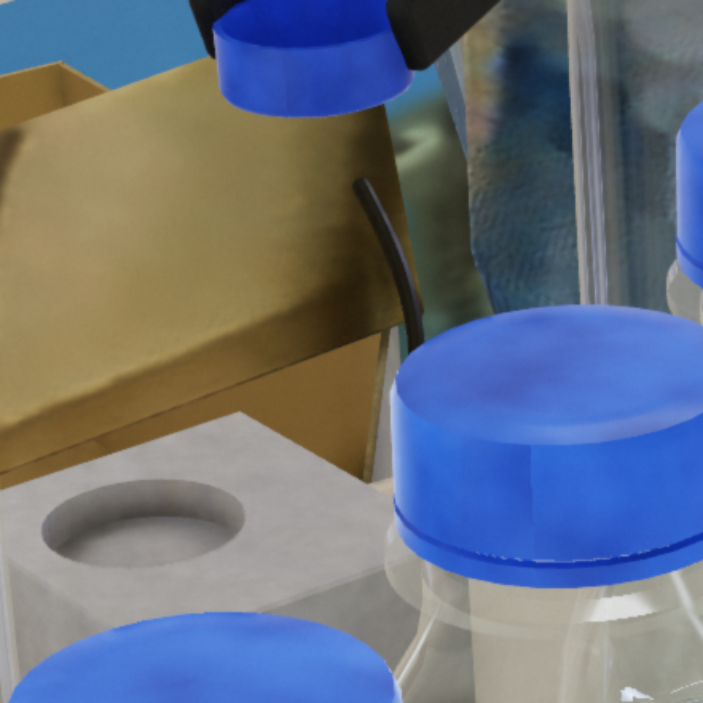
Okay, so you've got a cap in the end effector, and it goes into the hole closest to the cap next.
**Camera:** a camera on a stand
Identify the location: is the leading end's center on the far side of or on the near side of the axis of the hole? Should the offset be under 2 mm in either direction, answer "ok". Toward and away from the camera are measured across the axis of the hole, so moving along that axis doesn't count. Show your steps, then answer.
Leading end at (317, 88), hole at (143, 522)
Gap along the axis ≈ 72.0 mm
Pushed straight in, it lands at (349, 525)
Its miss has a component of 19.3 px to the near side
Scale that way ≈ 2.75 px/mm
Offset = 19.3 / 2.75 = 7.0 mm
Answer: near side

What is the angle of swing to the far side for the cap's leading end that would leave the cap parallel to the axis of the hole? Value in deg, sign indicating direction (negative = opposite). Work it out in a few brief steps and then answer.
If it were straight, the cap would be seen about 70° from end-on
It's seen about 71° from end-on
Its rear end leans 71 - 70 = 1° to the far side, so its leading end points to the near side
Answer: 1
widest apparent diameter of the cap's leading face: 196 px
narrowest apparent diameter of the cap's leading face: 63 px
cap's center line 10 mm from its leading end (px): (312, 24)
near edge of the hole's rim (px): (145, 567)
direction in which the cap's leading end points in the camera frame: [0.08, 0.91, 0.41]
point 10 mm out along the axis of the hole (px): (138, 464)
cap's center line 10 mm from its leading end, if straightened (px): (313, 25)
